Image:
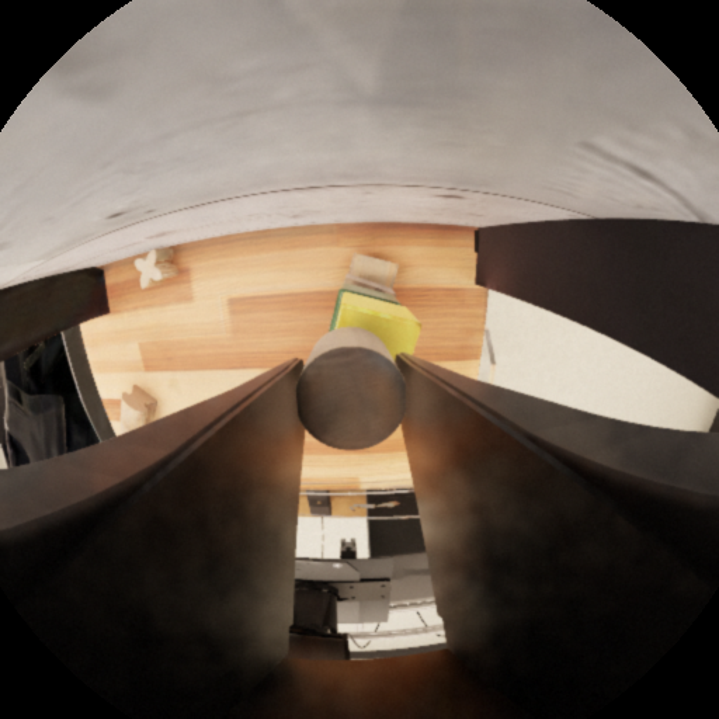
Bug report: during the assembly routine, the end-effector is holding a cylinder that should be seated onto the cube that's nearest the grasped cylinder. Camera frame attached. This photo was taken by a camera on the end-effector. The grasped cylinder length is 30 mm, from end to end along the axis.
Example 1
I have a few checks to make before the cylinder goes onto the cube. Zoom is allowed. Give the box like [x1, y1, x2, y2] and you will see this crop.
[250, 260, 470, 480]
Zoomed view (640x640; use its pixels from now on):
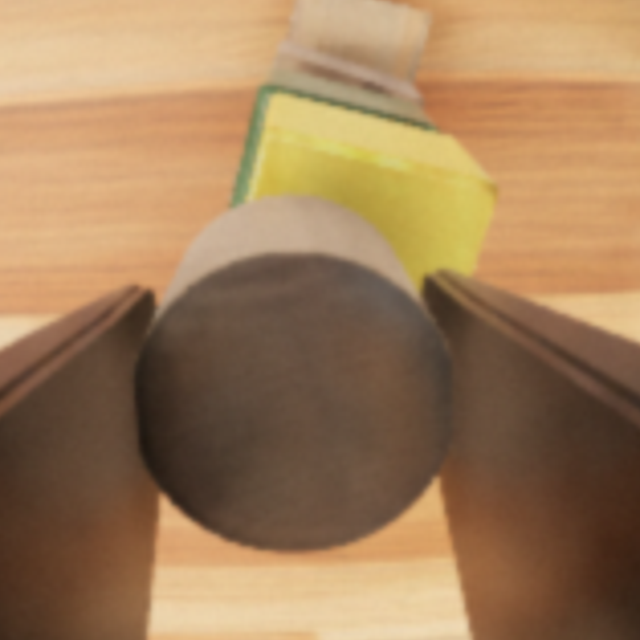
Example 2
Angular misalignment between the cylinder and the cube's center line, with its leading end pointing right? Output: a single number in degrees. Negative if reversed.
-1.6
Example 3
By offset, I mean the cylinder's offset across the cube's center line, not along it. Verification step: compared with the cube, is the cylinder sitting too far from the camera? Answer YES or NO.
YES
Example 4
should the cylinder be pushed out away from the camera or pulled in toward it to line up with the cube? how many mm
pulled in toward the camera, 3.6 mm
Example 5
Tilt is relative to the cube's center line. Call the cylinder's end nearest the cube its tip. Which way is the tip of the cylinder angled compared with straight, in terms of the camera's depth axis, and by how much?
Away from the camera, 5.9°
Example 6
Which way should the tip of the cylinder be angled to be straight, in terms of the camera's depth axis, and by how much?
Toward the camera, 5.9°
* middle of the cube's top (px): (353, 272)
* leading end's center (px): (290, 312)
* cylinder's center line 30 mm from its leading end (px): (294, 414)
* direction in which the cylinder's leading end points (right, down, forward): [-0.04, -0.26, 0.96]
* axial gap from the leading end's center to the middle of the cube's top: 0.0023 m
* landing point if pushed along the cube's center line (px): (290, 304)
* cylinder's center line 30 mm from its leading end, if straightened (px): (287, 447)
